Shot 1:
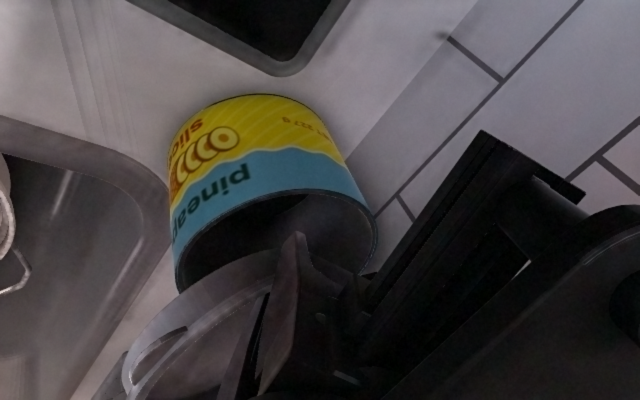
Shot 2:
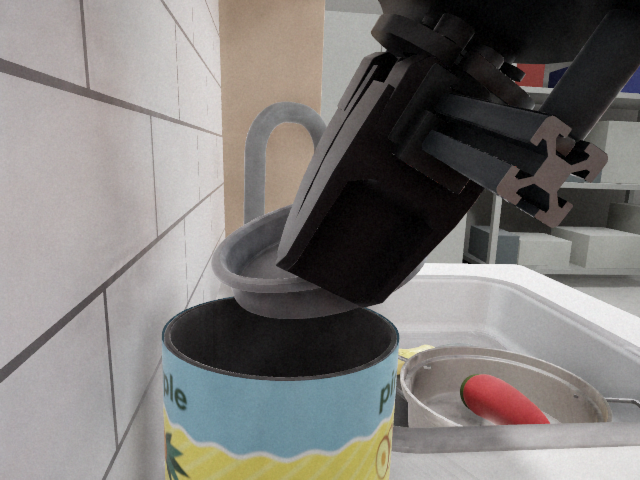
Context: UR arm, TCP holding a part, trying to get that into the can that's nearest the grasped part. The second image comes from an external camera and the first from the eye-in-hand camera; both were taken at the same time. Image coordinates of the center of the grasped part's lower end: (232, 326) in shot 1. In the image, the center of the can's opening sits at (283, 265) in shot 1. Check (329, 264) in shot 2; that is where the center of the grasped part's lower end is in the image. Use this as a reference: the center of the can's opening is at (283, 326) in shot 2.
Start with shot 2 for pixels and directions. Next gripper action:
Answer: Swing the part's tail end 15.8 degrees to the right and 11.7 degrees away from the viewer, pivoting on its leading end. Move the part 12.8 mm to the left and 13.2 mm toward the viewer. Then slide it straight in.

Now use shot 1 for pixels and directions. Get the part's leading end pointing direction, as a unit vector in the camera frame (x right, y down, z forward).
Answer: [-0.60, -0.61, 0.52]

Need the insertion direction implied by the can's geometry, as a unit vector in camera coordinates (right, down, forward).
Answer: [-0.30, -0.69, 0.66]

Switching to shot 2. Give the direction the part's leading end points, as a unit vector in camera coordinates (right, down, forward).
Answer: [0.23, 0.90, 0.37]

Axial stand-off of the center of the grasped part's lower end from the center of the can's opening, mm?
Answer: 15.3 mm

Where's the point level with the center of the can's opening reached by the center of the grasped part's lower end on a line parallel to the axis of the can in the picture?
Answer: (327, 312)

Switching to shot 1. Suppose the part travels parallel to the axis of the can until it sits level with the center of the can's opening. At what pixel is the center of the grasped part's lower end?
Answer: (224, 281)
